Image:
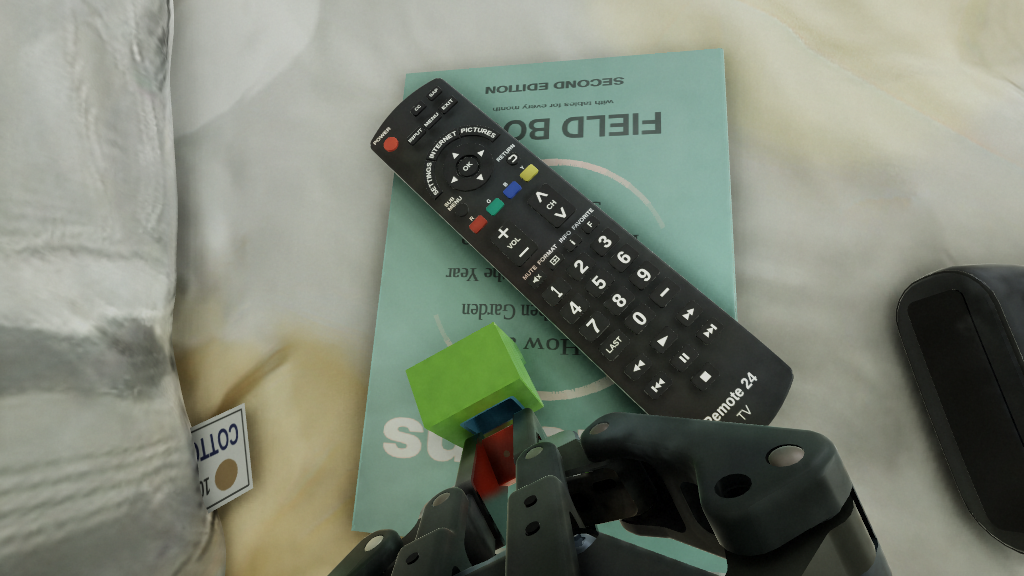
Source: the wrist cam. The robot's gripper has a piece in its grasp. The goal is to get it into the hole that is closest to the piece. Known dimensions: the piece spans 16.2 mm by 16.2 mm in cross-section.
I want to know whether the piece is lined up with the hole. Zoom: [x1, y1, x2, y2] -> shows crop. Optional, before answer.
[430, 360, 550, 480]
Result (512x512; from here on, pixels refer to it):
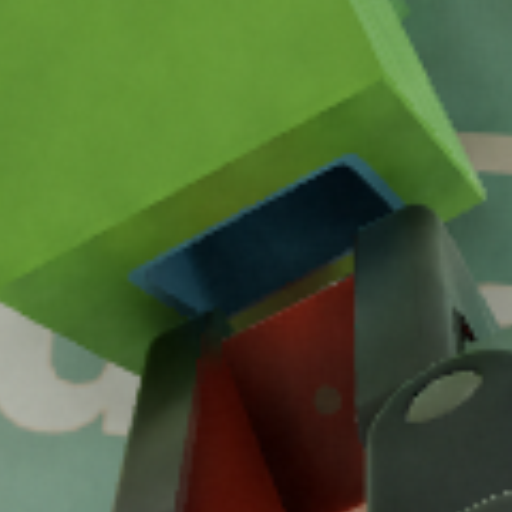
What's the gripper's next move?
Tilt the piece's rear end 8 deg closer to the camera, pivoting on its leading end. Move the piece 7.7 mm closer to the camera. Then slide it straight in.
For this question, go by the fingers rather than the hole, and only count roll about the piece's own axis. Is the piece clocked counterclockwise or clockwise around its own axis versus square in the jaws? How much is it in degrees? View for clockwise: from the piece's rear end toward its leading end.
0 deg
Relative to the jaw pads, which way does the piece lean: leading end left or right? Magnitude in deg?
0 deg
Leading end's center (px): (310, 313)
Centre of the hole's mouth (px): (277, 245)
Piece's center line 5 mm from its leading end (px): (334, 370)
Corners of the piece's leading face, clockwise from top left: (198, 348), (375, 258), (414, 281), (251, 363)
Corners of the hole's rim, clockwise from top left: (137, 272), (345, 159), (404, 220), (215, 323)
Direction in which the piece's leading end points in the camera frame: [-0.40, -0.81, 0.43]
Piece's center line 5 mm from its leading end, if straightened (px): (334, 368)
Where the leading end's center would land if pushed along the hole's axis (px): (293, 273)
